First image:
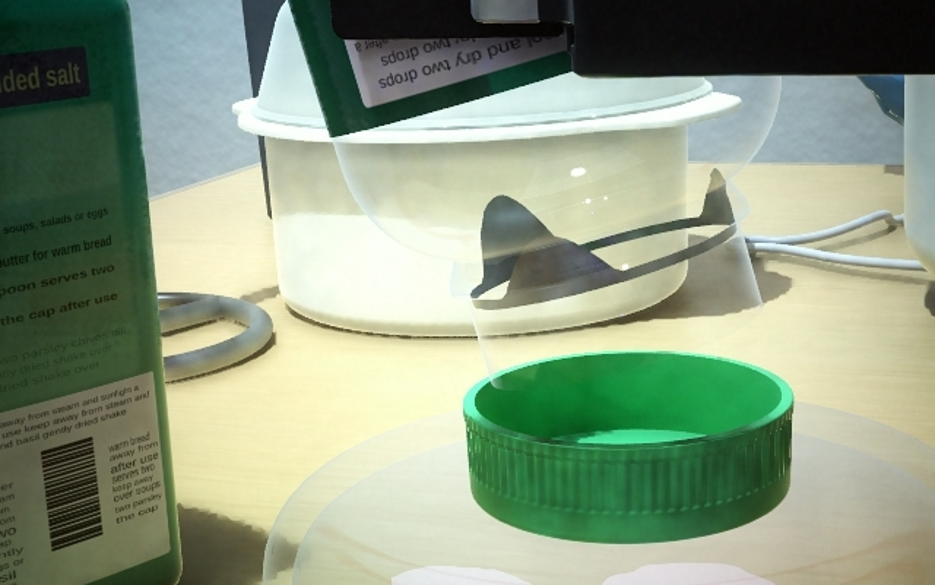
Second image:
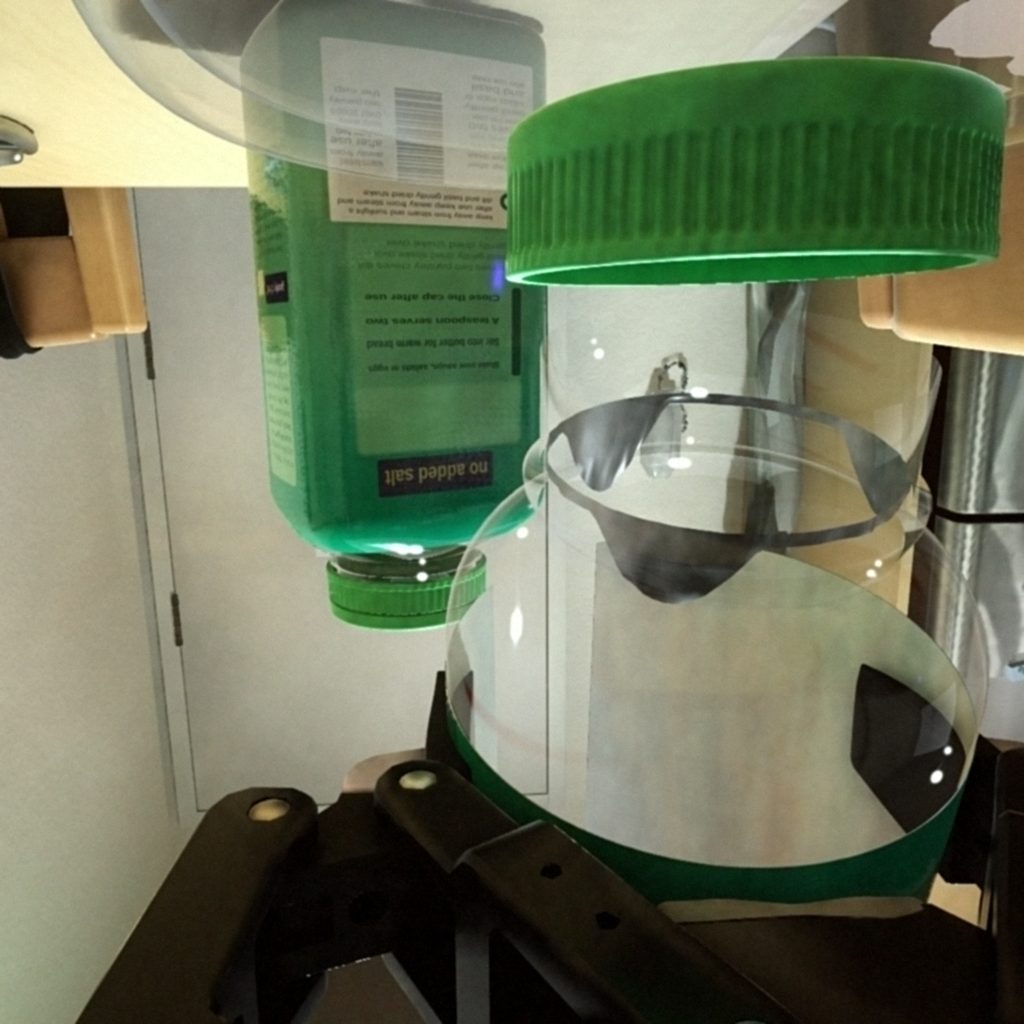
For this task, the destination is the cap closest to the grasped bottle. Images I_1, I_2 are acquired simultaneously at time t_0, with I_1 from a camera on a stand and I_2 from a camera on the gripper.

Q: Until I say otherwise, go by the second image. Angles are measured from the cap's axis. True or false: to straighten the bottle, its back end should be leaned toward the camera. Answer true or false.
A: true

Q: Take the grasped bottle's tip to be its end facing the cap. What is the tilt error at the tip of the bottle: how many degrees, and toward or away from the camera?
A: 14° toward the camera

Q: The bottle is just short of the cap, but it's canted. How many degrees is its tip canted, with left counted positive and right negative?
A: -4°

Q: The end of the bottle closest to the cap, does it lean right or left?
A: It leans right.
